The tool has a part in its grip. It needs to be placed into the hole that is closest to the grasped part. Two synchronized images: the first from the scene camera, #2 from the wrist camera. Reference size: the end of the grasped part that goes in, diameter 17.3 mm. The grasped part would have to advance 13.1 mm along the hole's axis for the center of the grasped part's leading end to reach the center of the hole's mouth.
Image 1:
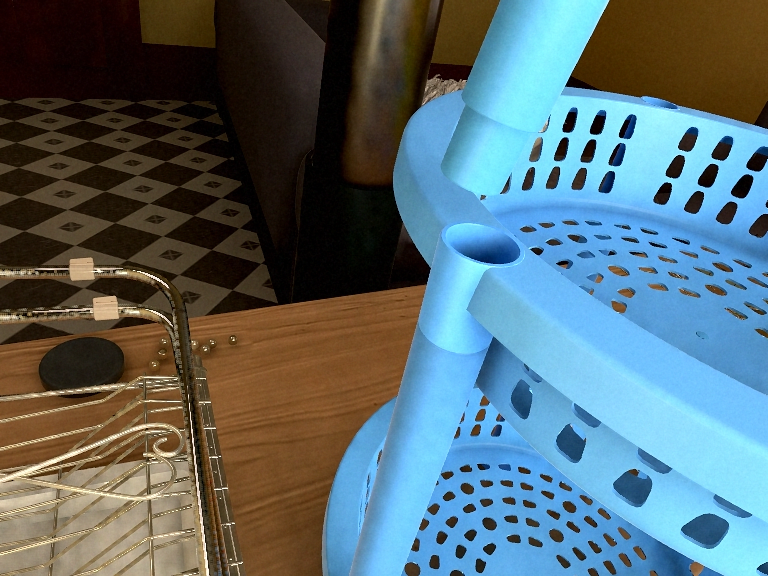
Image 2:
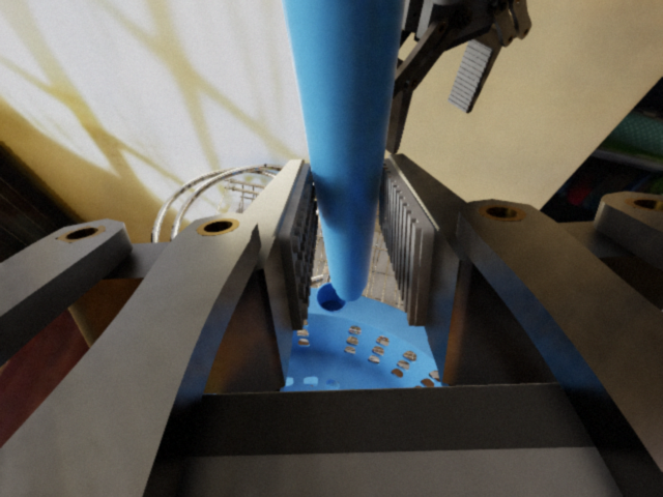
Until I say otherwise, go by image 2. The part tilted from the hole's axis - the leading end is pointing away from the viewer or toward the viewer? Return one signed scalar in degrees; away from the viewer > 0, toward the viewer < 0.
8

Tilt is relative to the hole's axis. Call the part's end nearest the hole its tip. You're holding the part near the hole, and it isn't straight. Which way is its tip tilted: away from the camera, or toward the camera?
away

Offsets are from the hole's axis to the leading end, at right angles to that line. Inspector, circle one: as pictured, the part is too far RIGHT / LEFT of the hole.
Right

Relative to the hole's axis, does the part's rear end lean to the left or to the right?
Left

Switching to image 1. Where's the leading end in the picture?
(470, 179)

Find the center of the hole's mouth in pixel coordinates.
(482, 242)

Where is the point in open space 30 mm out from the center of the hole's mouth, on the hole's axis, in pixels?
(519, 131)

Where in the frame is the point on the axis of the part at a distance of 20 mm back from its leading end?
(504, 105)

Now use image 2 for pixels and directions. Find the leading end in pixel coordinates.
(349, 288)

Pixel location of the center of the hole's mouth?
(332, 297)

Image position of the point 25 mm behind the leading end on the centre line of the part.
(349, 274)

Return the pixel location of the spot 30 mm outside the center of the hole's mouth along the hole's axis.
(333, 275)

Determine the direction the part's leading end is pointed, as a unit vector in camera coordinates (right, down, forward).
[0.06, 0.43, 0.90]

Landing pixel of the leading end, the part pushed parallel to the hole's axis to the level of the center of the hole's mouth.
(348, 297)

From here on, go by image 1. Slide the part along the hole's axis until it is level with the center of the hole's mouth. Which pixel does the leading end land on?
(457, 223)

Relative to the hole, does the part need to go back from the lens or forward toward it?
Forward toward the lens, 6.7 mm.

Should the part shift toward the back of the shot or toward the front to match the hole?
Toward the front
